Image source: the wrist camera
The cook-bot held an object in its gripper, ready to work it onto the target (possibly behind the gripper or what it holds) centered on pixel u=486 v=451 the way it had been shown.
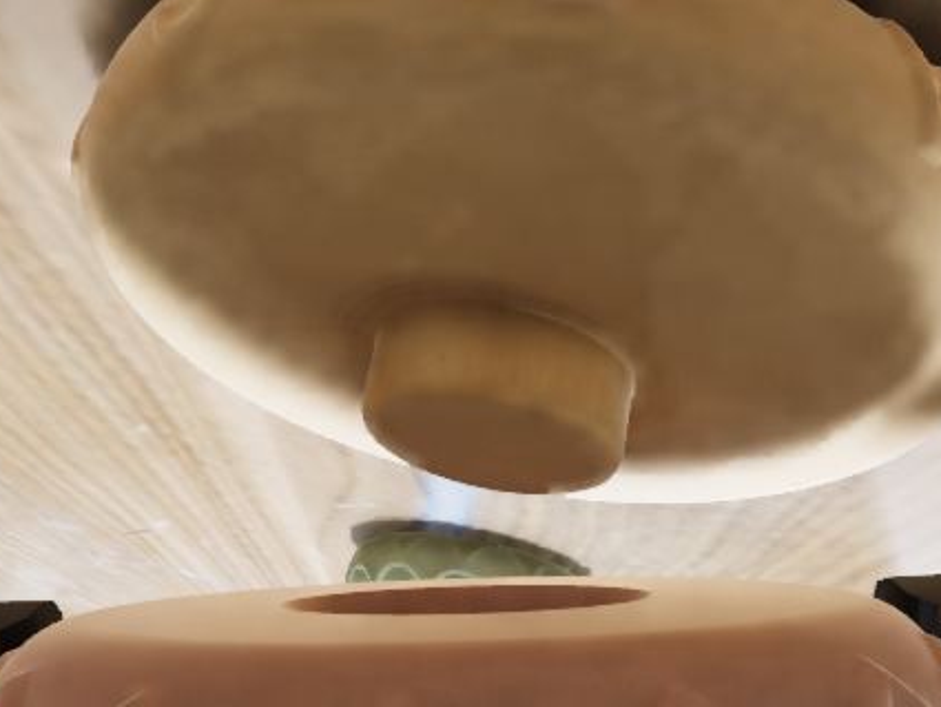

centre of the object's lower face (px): [466, 597]
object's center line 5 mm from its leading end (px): [468, 661]
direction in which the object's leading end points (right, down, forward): [-0.03, -0.92, 0.38]
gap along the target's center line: 13.0 mm
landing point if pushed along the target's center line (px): [491, 453]
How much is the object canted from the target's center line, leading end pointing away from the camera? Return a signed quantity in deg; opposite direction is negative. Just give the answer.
-15
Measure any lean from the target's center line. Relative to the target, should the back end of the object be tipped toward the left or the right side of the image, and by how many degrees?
Toward the left side, 13 degrees
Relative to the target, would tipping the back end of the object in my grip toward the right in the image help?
No
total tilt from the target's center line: 19°
